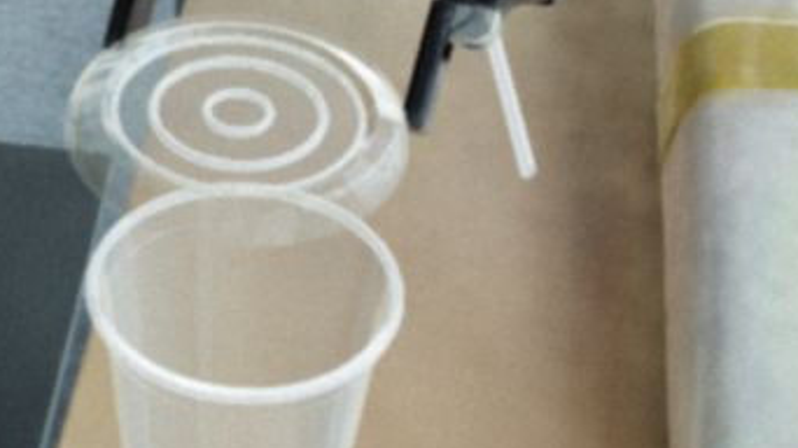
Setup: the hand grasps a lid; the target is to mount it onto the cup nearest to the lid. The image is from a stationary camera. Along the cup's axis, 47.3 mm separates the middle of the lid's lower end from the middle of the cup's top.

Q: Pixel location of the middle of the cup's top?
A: [244, 283]
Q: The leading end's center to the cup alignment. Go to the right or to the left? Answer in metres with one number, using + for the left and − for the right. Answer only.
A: -0.0046
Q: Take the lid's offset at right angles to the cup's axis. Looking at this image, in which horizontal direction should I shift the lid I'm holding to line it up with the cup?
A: To the right.
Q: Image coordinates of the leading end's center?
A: [236, 134]
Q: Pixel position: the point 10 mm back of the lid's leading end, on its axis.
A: [238, 106]
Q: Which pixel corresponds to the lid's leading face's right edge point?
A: [407, 146]
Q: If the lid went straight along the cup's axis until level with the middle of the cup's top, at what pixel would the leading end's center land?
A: [230, 258]
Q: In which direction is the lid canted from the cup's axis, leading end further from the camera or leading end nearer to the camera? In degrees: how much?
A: Nearer, 1 degree
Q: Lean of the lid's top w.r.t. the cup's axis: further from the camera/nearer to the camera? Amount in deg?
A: Further, 1 degree
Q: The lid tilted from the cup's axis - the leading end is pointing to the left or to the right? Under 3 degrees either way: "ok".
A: ok
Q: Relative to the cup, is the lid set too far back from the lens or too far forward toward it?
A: Too far back from the lens, 10.3 mm.
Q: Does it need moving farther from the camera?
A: No.
